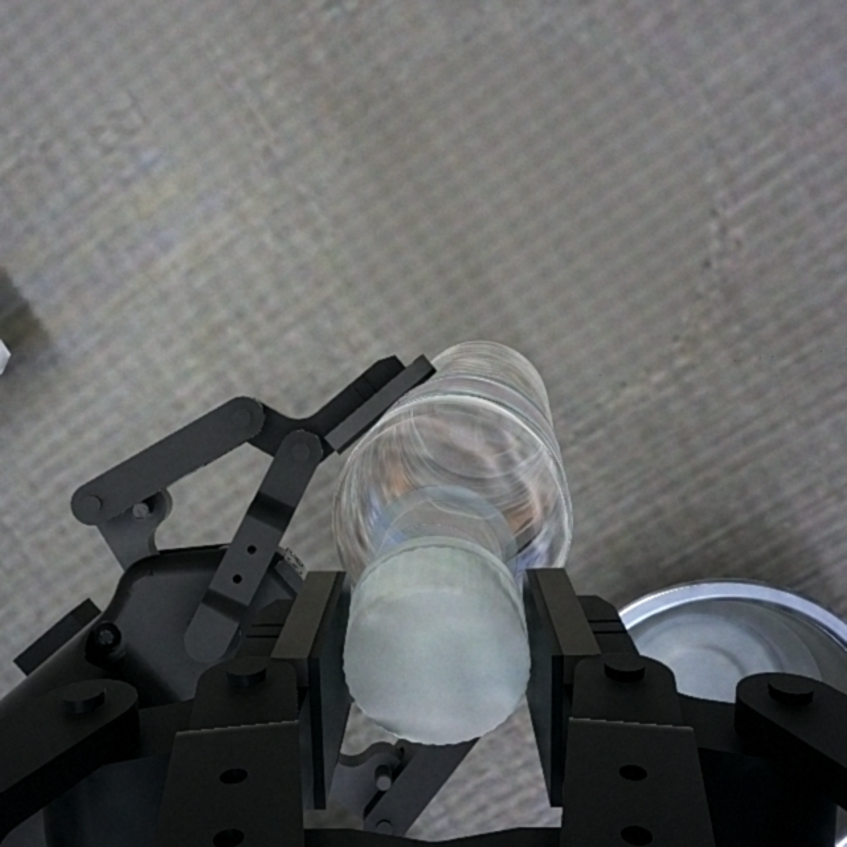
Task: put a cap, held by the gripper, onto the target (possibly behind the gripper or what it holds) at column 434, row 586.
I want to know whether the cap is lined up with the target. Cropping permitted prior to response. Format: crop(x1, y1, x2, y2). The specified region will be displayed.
crop(310, 480, 580, 750)
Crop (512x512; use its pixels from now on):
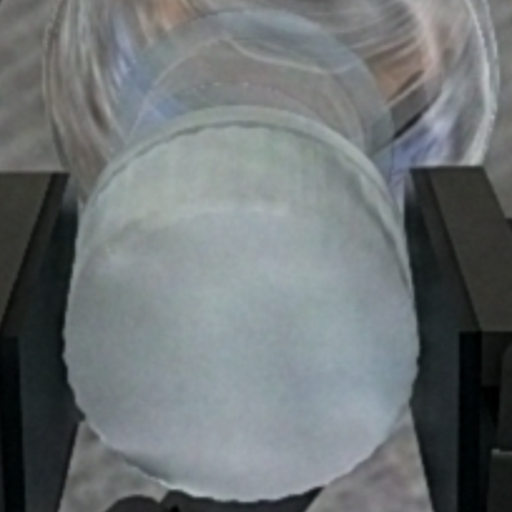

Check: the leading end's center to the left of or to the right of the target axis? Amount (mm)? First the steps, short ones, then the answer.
Leading end at [241, 256], target at [236, 201]
Gap along the axis ≈ 14.2 mm
Pushed straight on, it lands at [252, 201]
Its miss has a component of 16.4 px to the right
Scale that way ≈ 10.02 px/mm
Offset = 16.4 / 10.02 = 1.6 mm
Answer: 1.6 mm right

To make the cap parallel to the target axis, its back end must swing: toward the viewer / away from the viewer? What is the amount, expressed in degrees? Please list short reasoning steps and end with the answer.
If it were straight, the cap would be seen about 23° from end-on
It's seen about 31° from end-on
Its back end leans 31 - 23 = 8° away from the viewer, so its leading end points toward the viewer
Answer: 8° toward

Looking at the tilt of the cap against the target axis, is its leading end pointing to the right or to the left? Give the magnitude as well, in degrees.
6° left
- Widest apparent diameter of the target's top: 251 px
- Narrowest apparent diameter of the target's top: 233 px
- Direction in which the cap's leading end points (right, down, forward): [0.03, -0.32, 0.95]
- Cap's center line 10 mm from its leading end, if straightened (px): [231, 302]
